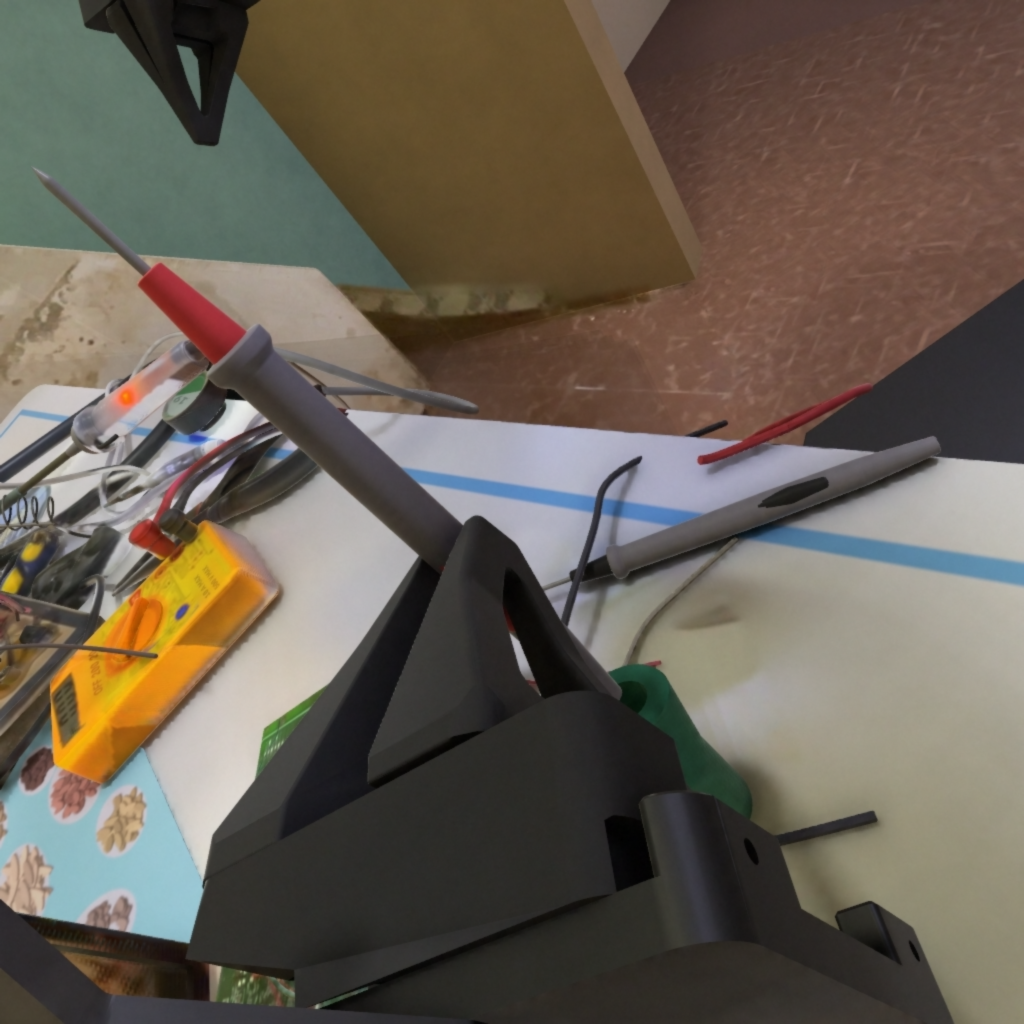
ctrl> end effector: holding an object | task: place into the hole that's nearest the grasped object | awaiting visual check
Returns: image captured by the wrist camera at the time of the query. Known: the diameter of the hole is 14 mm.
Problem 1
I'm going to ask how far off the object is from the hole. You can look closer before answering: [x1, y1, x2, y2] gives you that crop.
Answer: [520, 610, 670, 760]
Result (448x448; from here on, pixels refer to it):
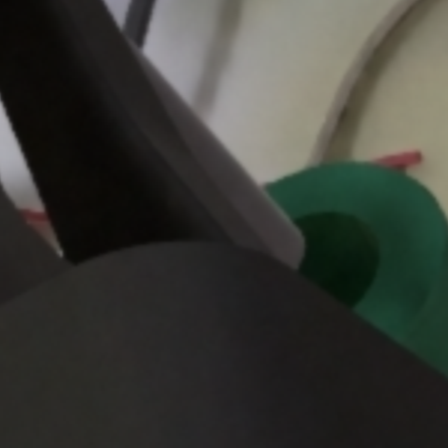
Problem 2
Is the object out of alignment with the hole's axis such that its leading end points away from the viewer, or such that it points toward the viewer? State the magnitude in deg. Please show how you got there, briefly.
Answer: Leading end at [277, 259]
10 mm back along its center line: [207, 195]
If it were straight, that would be at [225, 179]
The difference has a component of 2.3 px toward the viewer
At about 7.77 px/mm, that's 2.3 / 7.77 = 0.3 mm
Its tail end leans asin(0.3 / 10) = 2° that way, so its leading end points away from the viewer
Final answer: away, 2°
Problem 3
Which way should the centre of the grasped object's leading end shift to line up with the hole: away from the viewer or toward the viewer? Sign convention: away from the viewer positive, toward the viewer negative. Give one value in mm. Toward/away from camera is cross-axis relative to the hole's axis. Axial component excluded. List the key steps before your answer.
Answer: Leading end at [277, 259], hole at [304, 273]
Gap along the axis ≈ 7.4 mm
Pushed straight in, it lands at [314, 317]
Its miss has a component of 41.5 px toward the viewer
Scale that way ≈ 8.02 px/mm
Offset = 41.5 / 8.02 = 5.2 mm
Final answer: 5.2
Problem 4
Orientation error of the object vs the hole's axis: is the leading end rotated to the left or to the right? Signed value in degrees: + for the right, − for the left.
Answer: 12
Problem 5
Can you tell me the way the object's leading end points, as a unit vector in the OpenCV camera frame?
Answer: [0.63, 0.63, 0.45]
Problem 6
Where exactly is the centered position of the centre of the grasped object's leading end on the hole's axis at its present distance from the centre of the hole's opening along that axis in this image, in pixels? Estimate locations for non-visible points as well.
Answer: [268, 217]
